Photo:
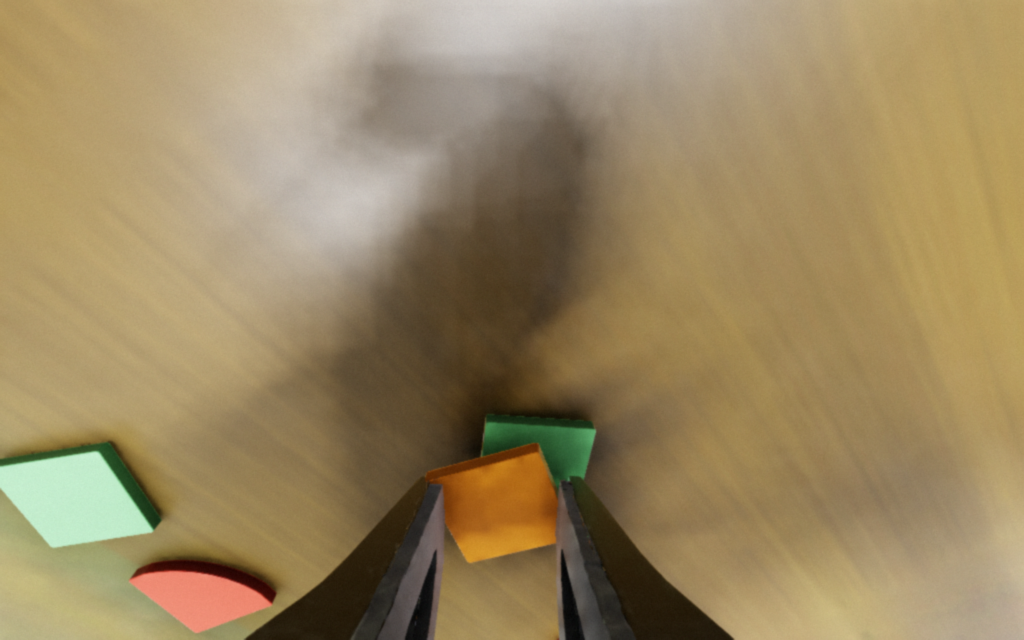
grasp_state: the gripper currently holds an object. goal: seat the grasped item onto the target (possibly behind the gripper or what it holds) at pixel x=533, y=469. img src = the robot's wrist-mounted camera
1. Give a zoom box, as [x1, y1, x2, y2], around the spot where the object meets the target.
[360, 320, 680, 640]
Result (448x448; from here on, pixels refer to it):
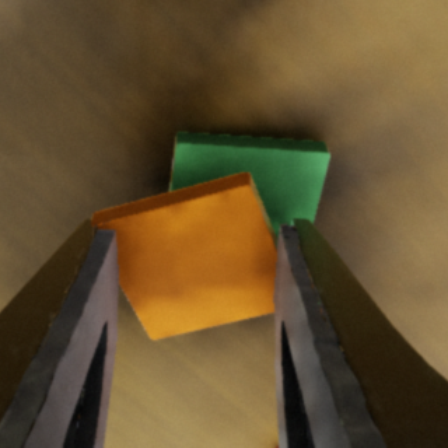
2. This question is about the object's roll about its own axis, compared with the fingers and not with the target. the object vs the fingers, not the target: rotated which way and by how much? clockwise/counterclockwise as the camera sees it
counterclockwise, 21°
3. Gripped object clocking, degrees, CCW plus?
+21°
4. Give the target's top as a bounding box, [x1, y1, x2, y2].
[161, 143, 331, 267]
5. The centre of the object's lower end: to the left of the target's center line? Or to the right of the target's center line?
Left
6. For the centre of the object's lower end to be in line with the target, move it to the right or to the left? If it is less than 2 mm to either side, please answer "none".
Right
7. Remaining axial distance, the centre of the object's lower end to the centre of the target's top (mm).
8 mm
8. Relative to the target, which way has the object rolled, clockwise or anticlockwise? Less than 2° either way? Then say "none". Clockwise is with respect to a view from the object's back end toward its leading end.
Anticlockwise
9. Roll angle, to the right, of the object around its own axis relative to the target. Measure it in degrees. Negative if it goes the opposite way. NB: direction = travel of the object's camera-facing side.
-27
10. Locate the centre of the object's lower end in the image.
(197, 251)
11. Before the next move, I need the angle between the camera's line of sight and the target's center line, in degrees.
44
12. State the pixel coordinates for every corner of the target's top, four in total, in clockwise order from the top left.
(175, 143), (331, 153), (303, 267), (161, 260)
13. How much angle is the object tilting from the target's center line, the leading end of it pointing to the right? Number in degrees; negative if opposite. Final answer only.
5
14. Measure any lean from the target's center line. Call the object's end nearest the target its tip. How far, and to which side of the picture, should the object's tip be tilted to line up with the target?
5° to the left
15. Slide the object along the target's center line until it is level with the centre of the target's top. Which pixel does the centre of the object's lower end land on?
(196, 213)
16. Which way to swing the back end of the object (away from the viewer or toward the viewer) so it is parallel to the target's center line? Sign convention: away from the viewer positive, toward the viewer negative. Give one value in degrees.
1
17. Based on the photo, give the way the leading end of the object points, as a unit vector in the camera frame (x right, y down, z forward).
[0.02, -0.41, 0.91]
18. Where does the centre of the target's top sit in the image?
(243, 209)
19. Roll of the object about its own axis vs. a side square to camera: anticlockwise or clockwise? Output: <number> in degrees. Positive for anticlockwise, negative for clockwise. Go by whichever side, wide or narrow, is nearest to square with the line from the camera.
23
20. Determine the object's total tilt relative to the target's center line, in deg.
5
